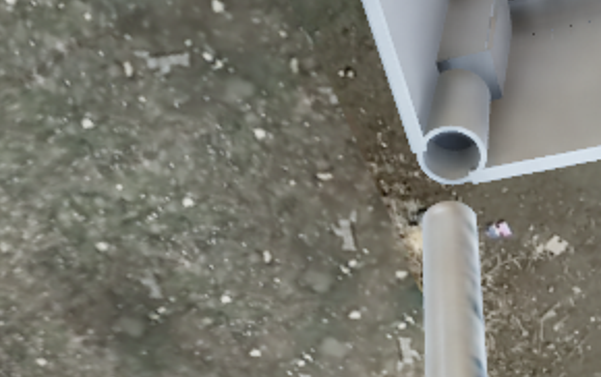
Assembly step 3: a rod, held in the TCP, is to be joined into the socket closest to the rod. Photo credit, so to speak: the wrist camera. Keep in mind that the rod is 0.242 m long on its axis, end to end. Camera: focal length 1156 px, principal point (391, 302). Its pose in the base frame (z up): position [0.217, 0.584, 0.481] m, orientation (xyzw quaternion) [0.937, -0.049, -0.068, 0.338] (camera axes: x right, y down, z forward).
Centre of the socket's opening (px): (451, 156)
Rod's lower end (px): (449, 220)
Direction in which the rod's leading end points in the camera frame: [0.00, -0.74, 0.68]
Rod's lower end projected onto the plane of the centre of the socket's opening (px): (451, 198)
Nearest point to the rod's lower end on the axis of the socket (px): (449, 177)
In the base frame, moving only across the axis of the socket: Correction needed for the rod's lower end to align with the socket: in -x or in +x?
+x
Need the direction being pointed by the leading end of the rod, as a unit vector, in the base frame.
[-0.07, 0.14, -0.99]
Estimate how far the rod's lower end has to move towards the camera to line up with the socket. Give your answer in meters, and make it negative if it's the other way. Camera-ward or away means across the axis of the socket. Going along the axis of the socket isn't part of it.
0.0134
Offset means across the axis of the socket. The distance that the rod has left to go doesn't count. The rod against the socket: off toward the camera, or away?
away
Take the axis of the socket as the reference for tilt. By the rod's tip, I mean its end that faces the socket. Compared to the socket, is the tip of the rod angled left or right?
Left.
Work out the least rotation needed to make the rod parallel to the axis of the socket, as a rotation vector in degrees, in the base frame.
[-8, -4, 0]
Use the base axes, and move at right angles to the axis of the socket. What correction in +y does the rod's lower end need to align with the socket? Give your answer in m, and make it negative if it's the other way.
0.0134
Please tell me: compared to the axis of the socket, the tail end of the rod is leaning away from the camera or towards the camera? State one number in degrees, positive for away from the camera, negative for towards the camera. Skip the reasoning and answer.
7
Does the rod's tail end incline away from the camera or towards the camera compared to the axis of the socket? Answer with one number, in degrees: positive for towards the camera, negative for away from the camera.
-7
